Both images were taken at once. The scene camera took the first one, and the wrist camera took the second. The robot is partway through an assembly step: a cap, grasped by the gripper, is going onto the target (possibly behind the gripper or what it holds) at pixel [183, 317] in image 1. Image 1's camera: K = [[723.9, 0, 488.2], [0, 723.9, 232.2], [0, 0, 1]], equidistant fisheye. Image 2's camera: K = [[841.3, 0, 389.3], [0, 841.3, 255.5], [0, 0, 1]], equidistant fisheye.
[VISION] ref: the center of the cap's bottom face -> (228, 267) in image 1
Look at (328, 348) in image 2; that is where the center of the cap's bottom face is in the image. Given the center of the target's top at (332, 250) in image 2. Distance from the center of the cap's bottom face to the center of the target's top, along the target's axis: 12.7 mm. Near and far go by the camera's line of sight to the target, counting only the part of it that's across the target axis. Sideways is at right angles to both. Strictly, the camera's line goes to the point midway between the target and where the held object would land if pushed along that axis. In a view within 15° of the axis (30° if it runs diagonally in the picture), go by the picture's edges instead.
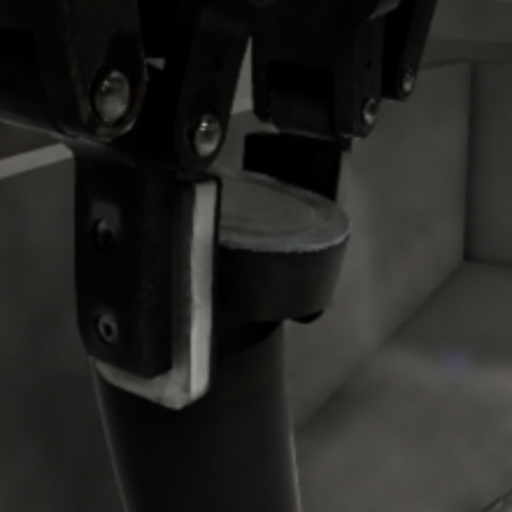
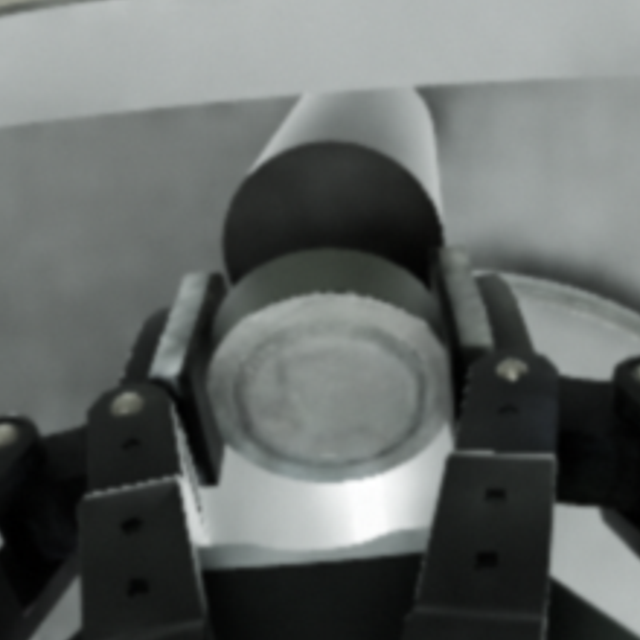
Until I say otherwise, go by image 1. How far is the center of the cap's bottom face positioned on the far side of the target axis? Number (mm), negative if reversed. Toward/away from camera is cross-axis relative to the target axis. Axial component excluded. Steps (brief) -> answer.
Image 1: leading end at (228, 267), target at (183, 317)
Image 2: leading end at (328, 348), target at (332, 250)
Let g be the gap along the axis, d the offset away from image 1's camera, and s the offset to the right in image 1
s ≈ 9.6 mm
In image 1 it looks 7.9 mm out along the axis: 0.92 g + 0.4 d - 0.01 s = 7.9
In image 2 it looks 16.3 mm out along the axis: 0.37 g - 0.79 d + 0.49 s = 16.3
Solving: g = 12.5 mm, d = -8.8 mm
Answer: -8.8
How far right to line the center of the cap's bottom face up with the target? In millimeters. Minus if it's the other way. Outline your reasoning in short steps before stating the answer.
Leading end at (228, 267), target at (183, 317)
Gap along the axis ≈ 12.7 mm
Pushed straight on, it lands at (234, 331)
Its miss has a component of 49.0 px right
Scale that way ≈ 5.11 px/mm
Offset = 49.0 / 5.11 = 9.6 mm
Answer: -9.6
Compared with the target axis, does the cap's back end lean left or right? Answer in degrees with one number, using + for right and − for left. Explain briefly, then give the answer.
Leading end at (228, 267)
10 mm back along its center line: (237, 216)
If it were straight, that would be at (225, 214)
The difference has a component of 12.2 px right
At about 5.58 px/mm, that's 12.2 / 5.58 = 2.2 mm
Its back end leans asin(2.2 / 10) = 13° that way, so its leading end points left
Answer: 13
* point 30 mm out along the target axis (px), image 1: (169, 166)
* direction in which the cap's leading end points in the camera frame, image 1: [-0.27, 0.92, 0.27]
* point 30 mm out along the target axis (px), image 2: (314, 323)
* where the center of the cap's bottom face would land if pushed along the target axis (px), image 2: (335, 316)
